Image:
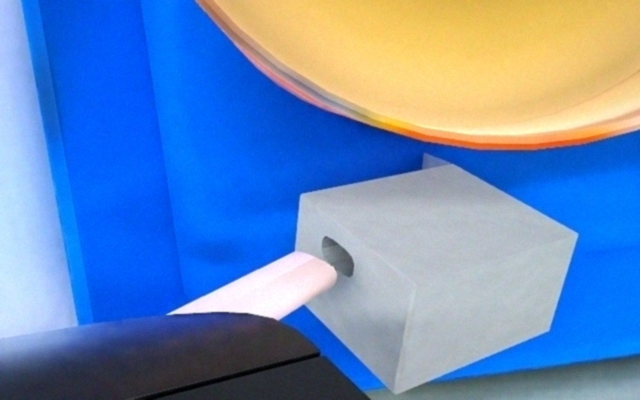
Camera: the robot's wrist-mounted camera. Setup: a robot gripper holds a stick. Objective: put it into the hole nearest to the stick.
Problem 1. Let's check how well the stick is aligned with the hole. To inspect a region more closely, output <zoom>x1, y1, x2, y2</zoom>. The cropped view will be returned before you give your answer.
<zoom>90, 60, 430, 400</zoom>
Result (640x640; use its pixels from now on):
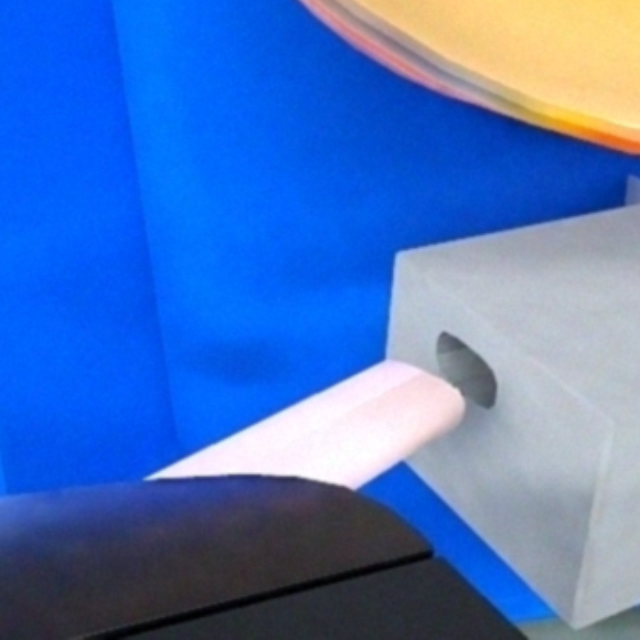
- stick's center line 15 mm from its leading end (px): (356, 428)
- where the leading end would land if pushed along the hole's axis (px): (481, 374)

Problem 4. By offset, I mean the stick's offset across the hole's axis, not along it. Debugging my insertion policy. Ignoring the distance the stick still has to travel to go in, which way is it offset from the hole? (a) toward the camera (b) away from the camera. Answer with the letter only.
a

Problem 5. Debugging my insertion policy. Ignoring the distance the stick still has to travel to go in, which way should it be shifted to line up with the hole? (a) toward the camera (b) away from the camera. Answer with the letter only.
b
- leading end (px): (426, 389)

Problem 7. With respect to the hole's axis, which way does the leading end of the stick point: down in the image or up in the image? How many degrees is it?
8° up

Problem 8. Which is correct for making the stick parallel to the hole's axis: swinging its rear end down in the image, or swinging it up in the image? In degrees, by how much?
8° up
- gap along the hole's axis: 8 mm
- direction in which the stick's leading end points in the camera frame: [0.49, -0.19, 0.85]

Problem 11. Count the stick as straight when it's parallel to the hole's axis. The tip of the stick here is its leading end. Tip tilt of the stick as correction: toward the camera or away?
As correction, the tip should be tilted 26° toward the camera.
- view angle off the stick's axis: 35°
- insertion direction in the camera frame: [0.83, -0.17, 0.53]
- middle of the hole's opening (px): (465, 369)
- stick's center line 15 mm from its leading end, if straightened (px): (312, 420)
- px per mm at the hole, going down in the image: 8.3
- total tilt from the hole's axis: 27°
